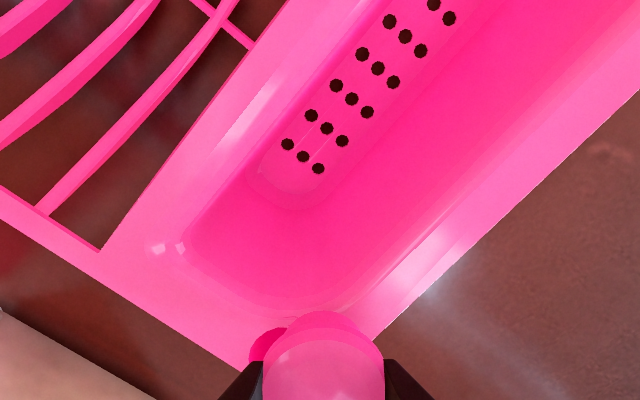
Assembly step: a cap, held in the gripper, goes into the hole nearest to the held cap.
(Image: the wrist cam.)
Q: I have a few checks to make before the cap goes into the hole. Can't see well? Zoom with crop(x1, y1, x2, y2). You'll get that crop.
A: crop(200, 170, 430, 400)
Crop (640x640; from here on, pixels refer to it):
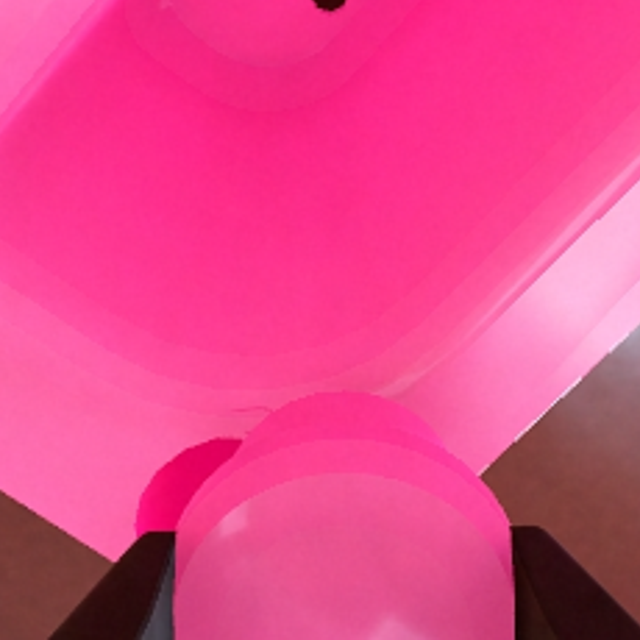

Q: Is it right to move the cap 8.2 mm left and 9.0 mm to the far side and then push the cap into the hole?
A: Not yet. Swing the cap's tail end 10° to the far side, pivoting on its leading end. Then make that move, and slide it straight in.

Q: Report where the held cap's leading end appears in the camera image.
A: [342, 500]

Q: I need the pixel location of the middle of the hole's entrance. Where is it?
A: [255, 530]

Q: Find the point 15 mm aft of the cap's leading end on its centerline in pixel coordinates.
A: [343, 593]

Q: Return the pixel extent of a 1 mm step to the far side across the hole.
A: 8.1

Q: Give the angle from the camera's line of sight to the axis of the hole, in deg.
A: 40

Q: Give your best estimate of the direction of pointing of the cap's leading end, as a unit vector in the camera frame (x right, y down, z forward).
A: [0.00, -0.20, 0.98]

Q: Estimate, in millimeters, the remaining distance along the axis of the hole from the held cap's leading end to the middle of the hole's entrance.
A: 6.4 mm

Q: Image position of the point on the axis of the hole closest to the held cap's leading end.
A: [252, 575]

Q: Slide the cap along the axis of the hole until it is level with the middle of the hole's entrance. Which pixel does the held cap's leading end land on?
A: [341, 458]
